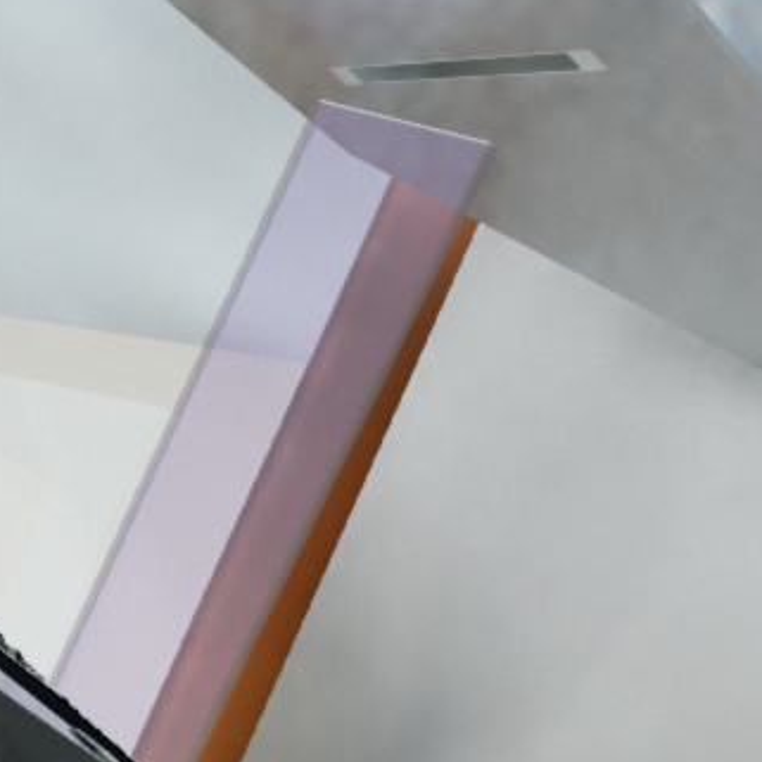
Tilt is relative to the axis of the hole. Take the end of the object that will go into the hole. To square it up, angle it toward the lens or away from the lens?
Away from the lens
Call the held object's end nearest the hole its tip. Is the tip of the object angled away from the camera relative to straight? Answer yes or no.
no
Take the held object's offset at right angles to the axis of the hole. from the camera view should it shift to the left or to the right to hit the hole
to the right
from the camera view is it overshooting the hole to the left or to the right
to the left
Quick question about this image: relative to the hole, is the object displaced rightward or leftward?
It's displaced leftward.
